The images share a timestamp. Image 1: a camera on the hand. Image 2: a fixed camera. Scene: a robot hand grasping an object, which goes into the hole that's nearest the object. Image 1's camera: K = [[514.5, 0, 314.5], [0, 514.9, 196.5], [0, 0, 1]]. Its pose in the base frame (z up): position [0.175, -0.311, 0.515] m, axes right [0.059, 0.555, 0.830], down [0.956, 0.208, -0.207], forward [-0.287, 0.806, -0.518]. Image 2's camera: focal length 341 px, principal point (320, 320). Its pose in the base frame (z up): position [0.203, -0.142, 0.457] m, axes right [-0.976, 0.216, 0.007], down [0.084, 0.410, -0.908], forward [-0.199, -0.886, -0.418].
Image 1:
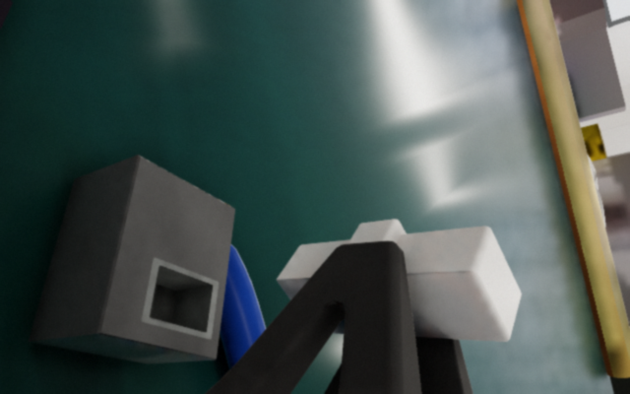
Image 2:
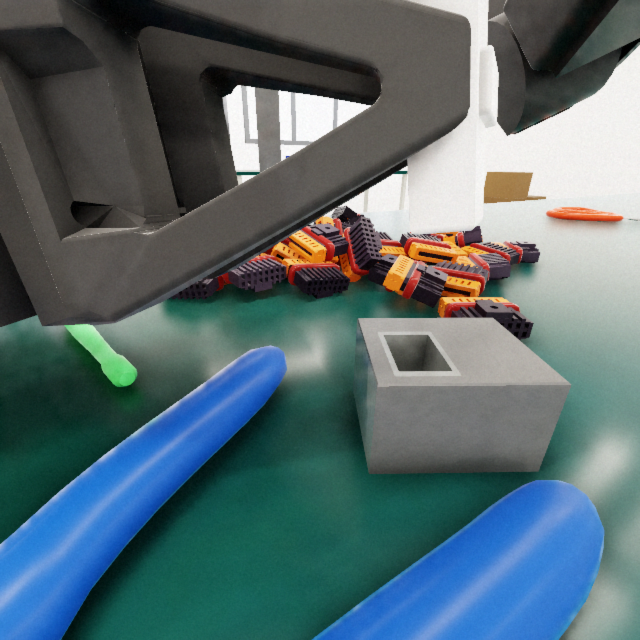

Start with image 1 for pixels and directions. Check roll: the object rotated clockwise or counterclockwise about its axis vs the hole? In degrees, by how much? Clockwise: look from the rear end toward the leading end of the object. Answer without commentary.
30° clockwise
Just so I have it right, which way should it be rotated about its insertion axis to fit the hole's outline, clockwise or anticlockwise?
Anticlockwise
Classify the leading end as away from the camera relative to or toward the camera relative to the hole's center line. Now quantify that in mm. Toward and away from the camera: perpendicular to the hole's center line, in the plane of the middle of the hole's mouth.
7 mm away
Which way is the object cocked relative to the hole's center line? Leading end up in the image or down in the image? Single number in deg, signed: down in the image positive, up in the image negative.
-5
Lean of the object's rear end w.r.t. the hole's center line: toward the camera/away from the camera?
toward
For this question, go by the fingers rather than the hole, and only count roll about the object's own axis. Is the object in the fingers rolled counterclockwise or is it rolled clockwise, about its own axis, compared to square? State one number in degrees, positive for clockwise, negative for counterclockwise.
16
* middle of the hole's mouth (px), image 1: (183, 299)
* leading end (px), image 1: (305, 288)
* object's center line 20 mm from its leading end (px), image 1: (373, 286)
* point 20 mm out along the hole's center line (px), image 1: (240, 291)
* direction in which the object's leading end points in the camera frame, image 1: [-0.75, 0.14, 0.65]
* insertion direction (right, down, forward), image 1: [-0.83, 0.21, 0.52]
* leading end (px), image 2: (448, 228)
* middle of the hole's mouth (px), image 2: (414, 351)
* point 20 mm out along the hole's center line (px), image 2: (424, 281)
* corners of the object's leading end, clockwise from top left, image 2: (409, 235), (429, 226), (483, 221), (474, 230)
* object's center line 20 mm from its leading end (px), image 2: (448, 122)
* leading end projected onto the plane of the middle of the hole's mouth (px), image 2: (426, 365)
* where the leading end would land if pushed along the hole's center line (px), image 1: (203, 302)
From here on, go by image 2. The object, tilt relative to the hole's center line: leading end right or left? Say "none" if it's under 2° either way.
right
